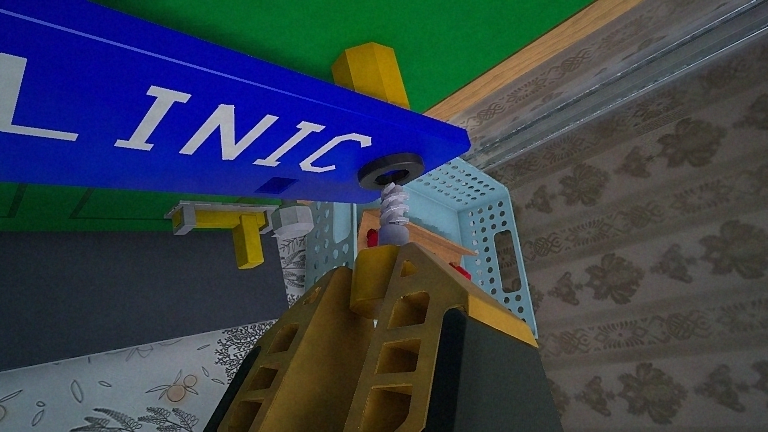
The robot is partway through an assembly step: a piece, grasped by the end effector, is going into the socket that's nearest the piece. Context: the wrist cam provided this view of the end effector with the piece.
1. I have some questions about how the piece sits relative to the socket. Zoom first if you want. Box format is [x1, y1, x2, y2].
[340, 160, 470, 290]
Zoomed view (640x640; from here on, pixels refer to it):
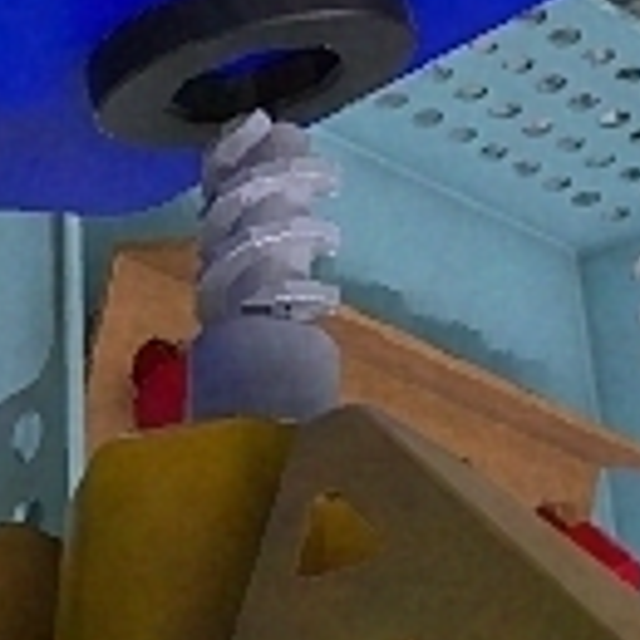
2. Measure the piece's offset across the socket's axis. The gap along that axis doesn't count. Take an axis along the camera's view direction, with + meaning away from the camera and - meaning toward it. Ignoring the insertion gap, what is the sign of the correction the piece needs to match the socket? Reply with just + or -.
-
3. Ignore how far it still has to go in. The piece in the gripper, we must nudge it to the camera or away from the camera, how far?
To the camera, 3.0 mm.
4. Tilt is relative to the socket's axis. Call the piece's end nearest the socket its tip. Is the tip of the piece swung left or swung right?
It's swung right.
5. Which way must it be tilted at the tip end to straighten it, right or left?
left
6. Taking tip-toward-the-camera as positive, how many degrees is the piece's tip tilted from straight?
-17 degrees
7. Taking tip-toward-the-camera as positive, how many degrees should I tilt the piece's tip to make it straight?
17 degrees
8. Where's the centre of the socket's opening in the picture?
(257, 86)
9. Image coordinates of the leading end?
(272, 141)
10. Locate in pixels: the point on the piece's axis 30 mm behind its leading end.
(258, 520)
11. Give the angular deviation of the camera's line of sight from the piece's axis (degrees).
56 deg
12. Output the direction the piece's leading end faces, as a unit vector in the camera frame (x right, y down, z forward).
[0.04, -0.87, 0.50]
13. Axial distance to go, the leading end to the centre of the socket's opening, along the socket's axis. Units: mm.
3.3 mm
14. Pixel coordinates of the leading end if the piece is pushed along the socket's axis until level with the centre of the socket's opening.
(261, 99)
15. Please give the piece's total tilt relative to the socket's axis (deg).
22 deg
